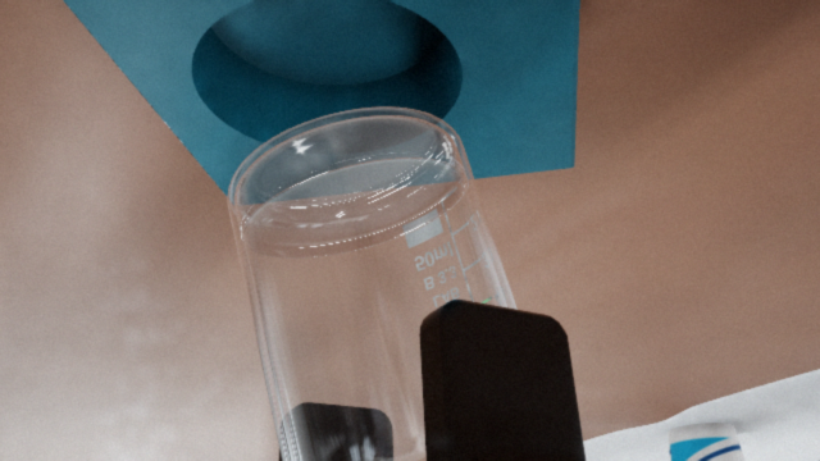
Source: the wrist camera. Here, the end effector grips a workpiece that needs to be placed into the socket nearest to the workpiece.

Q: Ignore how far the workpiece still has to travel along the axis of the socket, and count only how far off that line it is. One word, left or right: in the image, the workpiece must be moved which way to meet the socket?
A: left
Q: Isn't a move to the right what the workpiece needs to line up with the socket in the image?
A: No
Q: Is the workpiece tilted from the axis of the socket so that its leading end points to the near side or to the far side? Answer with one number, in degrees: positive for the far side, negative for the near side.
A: -5
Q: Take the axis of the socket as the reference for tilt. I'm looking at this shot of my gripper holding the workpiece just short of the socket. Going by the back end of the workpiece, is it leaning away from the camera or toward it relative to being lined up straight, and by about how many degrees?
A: Away from the camera, 5°
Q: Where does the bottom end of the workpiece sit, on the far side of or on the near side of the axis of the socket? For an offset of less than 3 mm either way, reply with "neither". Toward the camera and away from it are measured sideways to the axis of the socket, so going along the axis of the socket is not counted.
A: Far side
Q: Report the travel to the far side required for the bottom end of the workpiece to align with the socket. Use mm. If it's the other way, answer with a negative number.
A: -15.3
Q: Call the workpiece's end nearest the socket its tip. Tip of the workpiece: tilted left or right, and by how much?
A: Left by 14°
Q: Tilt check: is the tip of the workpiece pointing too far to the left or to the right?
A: left
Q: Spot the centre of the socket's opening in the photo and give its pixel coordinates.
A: (329, 84)
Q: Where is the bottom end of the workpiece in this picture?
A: (342, 159)
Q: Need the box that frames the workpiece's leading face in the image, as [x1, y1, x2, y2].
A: [231, 99, 447, 207]
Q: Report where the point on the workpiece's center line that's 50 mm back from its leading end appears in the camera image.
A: (415, 430)
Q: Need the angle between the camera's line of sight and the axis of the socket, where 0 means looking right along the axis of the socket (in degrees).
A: 54°
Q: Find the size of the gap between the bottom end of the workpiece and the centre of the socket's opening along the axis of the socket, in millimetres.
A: 5.2 mm
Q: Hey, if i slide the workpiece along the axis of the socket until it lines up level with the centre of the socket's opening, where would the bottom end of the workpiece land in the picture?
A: (342, 135)
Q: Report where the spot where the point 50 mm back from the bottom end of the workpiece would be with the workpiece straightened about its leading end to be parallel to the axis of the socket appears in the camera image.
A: (340, 437)
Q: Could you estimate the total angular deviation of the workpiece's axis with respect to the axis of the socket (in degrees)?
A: 15°
